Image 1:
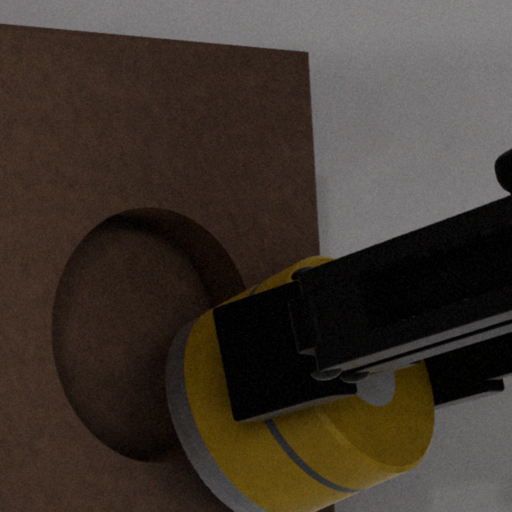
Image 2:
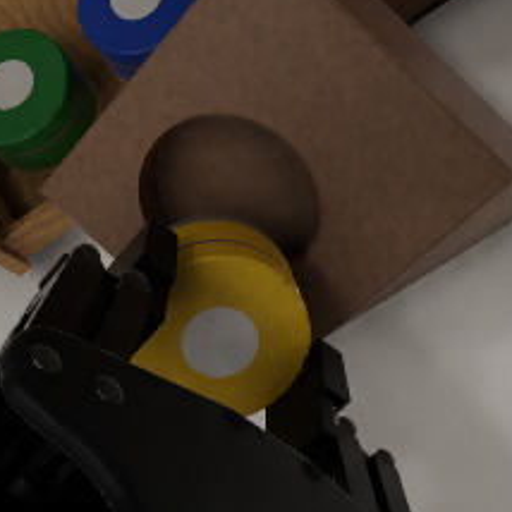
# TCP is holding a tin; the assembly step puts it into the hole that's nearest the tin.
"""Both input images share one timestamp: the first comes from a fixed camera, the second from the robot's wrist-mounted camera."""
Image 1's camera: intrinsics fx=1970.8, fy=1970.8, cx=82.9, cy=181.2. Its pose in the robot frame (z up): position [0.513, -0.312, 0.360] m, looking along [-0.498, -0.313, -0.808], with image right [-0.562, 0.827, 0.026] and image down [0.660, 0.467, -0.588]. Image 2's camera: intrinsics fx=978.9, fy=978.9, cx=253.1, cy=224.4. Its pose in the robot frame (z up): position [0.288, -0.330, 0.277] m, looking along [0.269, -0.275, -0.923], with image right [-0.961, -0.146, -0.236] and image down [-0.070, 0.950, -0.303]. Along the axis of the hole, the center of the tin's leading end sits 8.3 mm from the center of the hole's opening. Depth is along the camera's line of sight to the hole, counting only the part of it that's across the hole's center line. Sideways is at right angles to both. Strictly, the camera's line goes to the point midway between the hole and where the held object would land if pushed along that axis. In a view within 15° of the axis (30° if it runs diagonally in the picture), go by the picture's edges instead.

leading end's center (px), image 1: x=241, y=420
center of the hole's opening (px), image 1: x=156, y=334
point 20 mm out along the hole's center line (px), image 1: x=231, y=327
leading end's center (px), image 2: x=210, y=291
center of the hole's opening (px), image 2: x=227, y=204
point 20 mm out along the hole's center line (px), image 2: x=199, y=242
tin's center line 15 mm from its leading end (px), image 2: x=215, y=318
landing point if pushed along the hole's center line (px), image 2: x=221, y=274
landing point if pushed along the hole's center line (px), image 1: x=210, y=421
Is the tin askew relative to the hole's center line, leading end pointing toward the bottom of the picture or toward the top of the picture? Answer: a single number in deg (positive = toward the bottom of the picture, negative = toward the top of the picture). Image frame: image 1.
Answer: 19
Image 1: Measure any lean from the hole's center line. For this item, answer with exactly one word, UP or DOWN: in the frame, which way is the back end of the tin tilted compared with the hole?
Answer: UP
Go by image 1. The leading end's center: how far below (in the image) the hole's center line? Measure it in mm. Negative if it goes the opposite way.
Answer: 15.5
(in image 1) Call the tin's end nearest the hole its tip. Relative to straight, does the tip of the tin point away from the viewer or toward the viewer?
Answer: toward
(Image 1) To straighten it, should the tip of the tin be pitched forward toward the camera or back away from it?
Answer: The tip should be pitched back away from the camera.
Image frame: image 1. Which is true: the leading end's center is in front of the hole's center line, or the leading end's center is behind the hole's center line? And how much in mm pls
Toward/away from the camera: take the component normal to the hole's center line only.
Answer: 10.5 mm behind
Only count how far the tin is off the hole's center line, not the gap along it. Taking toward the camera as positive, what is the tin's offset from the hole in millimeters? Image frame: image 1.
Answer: -10.5 mm
